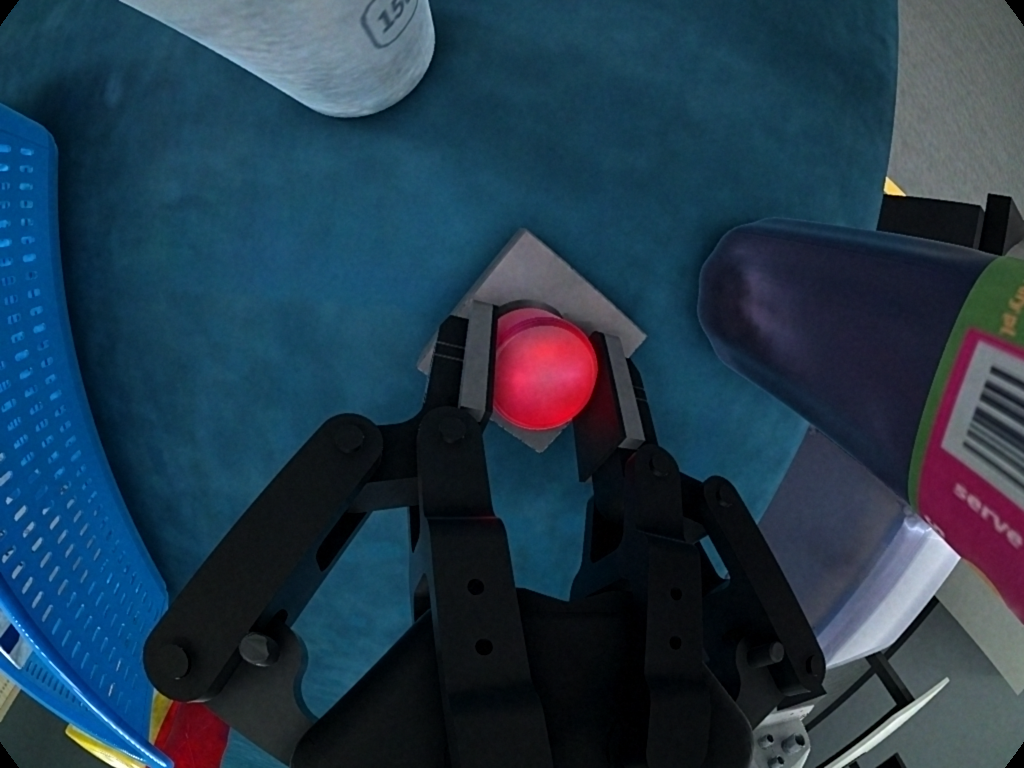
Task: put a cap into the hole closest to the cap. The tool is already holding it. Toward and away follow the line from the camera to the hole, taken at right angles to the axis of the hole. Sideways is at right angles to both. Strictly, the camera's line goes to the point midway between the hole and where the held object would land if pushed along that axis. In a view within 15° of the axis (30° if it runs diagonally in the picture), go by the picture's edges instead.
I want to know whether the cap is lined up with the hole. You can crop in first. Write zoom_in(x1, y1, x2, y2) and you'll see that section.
zoom_in(420, 250, 620, 450)
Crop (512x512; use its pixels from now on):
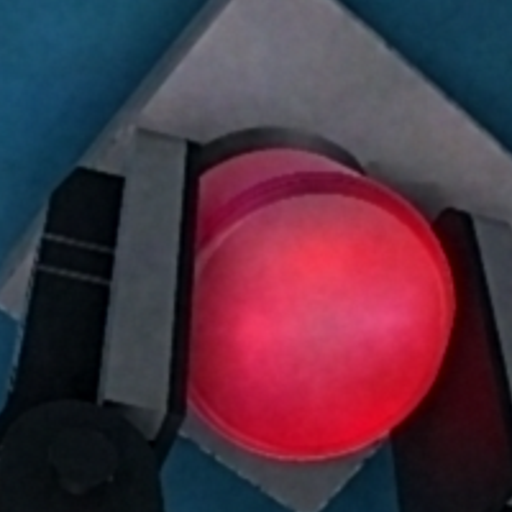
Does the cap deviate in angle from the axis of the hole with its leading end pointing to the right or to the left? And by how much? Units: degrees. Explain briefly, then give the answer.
Leading end at [277, 278]
10 mm back along its center line: [297, 300]
If it were straight, that would be at [288, 308]
The difference has a component of 10.6 px to the right
At about 9.43 px/mm, that's 10.6 / 9.43 = 1.1 mm
Its back end leans asin(1.1 / 10) = 6° that way, so its leading end points to the left
=> 6 deg left
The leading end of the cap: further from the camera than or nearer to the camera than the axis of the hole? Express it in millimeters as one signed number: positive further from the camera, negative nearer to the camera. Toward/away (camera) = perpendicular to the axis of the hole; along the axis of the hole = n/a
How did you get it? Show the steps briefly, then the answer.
Leading end at [277, 278], hole at [268, 254]
Gap along the axis ≈ 9.6 mm
Pushed straight in, it lands at [267, 254]
Its miss has a component of 0.7 px nearer to the camera
Scale that way ≈ 7.73 px/mm
Offset = 0.7 / 7.73 = 0.1 mm
=> -0.1
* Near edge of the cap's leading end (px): [230, 159]
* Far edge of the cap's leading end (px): [320, 390]
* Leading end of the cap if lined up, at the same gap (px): [278, 279]
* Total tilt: 7 deg
